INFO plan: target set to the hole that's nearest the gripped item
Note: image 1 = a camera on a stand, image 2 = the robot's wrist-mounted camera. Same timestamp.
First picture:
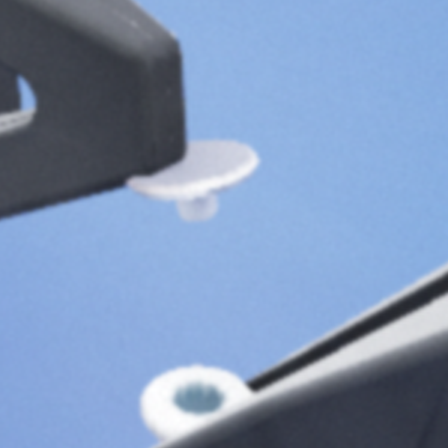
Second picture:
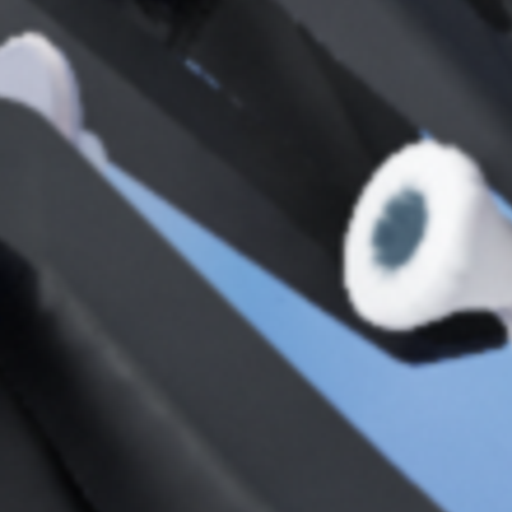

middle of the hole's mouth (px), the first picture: [198, 399]
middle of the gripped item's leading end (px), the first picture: [198, 216]
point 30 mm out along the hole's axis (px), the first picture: [197, 171]
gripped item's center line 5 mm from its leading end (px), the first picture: [192, 173]
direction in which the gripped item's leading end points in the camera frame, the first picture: [0.17, 0.87, 0.47]
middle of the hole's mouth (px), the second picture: [400, 229]
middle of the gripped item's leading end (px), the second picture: [91, 169]
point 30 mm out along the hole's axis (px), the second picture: [1, 92]
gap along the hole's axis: 23.1 mm
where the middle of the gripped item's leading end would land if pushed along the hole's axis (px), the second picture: [389, 265]
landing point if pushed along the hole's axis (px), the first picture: [198, 386]
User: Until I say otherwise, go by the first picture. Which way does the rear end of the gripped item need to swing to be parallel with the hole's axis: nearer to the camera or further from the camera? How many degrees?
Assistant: 9° nearer
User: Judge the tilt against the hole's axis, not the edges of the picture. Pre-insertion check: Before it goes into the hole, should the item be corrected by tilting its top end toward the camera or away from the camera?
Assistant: Its top end should be tilted 9° toward the camera.
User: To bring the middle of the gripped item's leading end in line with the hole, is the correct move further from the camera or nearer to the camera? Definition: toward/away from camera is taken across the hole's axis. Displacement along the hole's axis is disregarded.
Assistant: nearer
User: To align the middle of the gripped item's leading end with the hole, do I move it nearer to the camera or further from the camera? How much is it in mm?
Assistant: 2.6 mm nearer
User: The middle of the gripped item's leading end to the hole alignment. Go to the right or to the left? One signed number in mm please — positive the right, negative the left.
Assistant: -0.1
